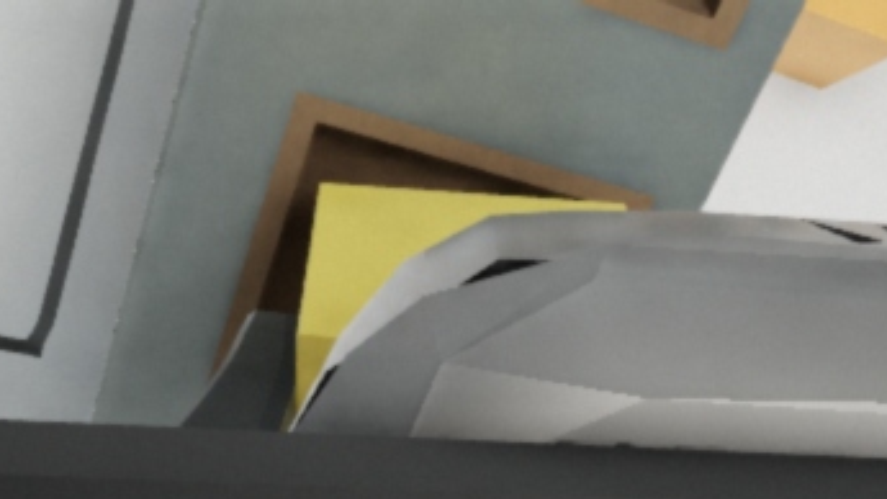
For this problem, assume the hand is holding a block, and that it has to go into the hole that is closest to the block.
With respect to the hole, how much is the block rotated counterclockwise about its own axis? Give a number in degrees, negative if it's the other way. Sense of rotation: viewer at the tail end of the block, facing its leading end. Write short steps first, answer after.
Across its leading end, its midline runs from (315, 319) to (607, 335)
Matched to the hole, that would run from (321, 286) to (598, 366)
So it's rolled about 14° counterclockwise
=> 14
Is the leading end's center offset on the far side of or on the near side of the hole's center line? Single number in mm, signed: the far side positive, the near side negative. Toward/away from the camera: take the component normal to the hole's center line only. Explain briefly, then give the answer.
Leading end at (463, 327), hole at (424, 295)
Gap along the axis ≈ 13.2 mm
Pushed straight in, it lands at (460, 273)
Its miss has a component of 21.2 px to the near side
Scale that way ≈ 5.76 px/mm
Offset = 21.2 / 5.76 = 3.7 mm
=> -3.7
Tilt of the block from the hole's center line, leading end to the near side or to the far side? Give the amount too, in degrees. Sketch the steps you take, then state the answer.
If it were straight, the block would be seen about 36° from end-on
It's seen about 29° from end-on
Its tail end leans 36 - 29 = 7° to the near side, so its leading end points to the far side
=> far side, 7°
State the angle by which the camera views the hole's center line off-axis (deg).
35°
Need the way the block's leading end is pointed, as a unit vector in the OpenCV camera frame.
[-0.09, -0.51, 0.86]
